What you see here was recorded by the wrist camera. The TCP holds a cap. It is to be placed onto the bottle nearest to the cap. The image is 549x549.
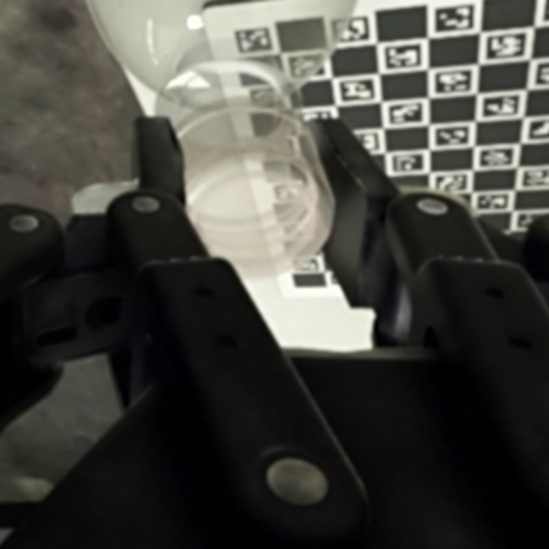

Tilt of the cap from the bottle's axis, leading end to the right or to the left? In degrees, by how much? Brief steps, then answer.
Leading end at (237,159)
10 mm back along its center line: (245,192)
If it were straight, that would be at (240,202)
The difference has a component of 5.6 px to the right
At about 5.26 px/mm, that's 5.6 / 5.26 = 1.1 mm
Its back end leans asin(1.1 / 10) = 6° that way, so its leading end points to the left
Answer: Left, 6°
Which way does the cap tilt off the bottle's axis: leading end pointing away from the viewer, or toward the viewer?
Away
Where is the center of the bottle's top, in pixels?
(227,118)
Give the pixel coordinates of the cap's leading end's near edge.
(231,96)
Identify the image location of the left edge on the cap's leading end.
(161,167)
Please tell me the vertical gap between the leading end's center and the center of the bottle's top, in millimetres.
11.1 mm
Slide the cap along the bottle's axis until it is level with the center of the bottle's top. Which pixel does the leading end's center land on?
(235,116)
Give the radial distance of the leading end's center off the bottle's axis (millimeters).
1.7 mm
